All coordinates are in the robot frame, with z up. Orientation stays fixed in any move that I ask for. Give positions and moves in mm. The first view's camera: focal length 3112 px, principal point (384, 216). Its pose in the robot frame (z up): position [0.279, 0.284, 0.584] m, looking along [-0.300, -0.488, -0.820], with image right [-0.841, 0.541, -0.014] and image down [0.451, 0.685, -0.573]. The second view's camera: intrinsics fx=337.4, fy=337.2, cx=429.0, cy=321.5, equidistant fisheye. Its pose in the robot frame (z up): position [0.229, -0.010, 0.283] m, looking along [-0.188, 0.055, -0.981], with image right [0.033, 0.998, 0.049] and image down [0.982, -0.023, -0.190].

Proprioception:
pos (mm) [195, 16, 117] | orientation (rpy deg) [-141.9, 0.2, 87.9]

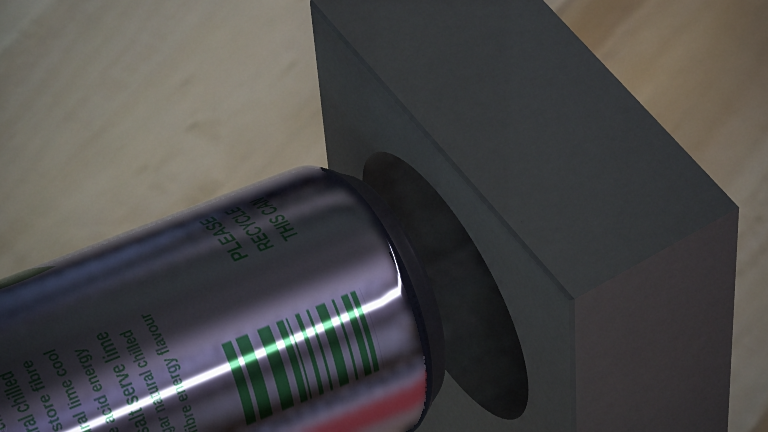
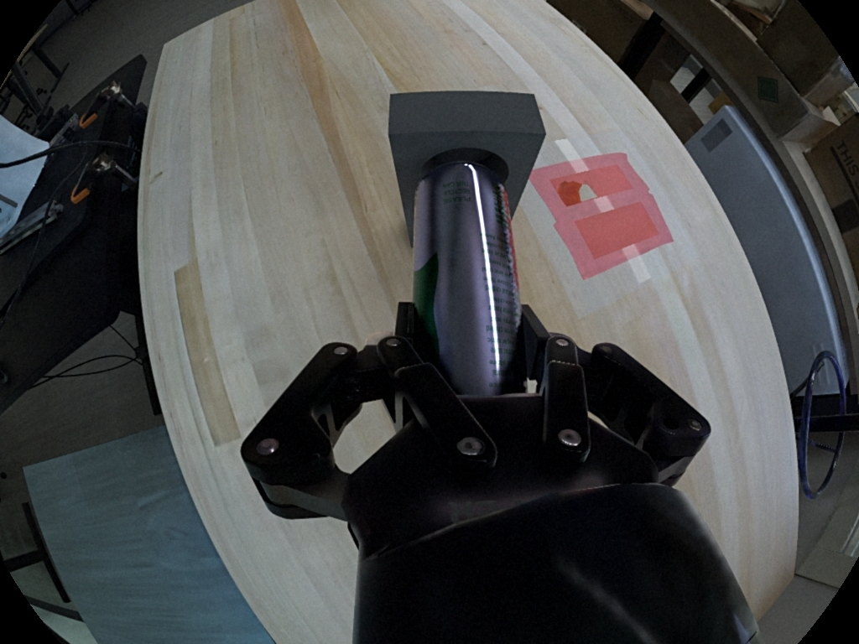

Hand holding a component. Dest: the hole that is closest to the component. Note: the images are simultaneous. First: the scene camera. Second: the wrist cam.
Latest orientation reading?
[-141.9, 0.2, 87.9]
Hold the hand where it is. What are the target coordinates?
[195, 16, 117]
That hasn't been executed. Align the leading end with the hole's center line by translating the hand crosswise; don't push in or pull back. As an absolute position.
[195, 20, 114]
